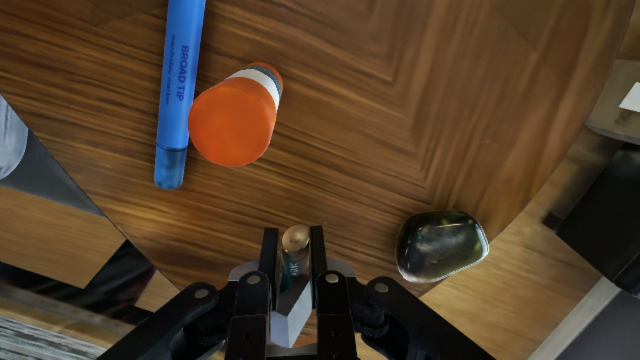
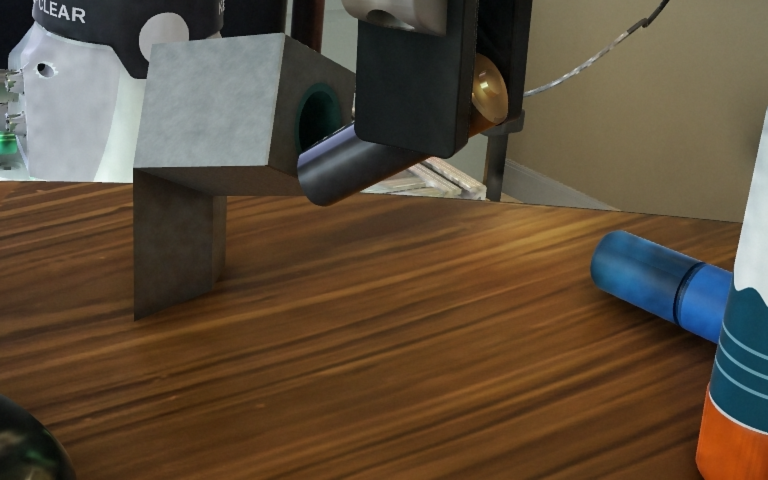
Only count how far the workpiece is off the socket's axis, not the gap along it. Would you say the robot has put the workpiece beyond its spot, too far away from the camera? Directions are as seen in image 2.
No

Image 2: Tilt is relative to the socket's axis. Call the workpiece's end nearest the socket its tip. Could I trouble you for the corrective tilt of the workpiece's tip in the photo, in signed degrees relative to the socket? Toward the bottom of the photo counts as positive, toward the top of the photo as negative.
-22.0°

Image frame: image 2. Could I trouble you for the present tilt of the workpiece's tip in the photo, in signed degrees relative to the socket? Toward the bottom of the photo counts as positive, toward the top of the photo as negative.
+22.0°

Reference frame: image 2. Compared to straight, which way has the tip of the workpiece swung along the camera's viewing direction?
Away from the camera

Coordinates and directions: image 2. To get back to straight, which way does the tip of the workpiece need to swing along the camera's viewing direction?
Toward the camera

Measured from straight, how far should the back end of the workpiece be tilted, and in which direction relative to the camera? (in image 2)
6.3°, away from the camera

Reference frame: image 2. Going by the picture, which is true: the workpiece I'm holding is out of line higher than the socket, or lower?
lower

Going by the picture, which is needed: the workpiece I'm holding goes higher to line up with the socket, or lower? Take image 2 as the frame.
higher
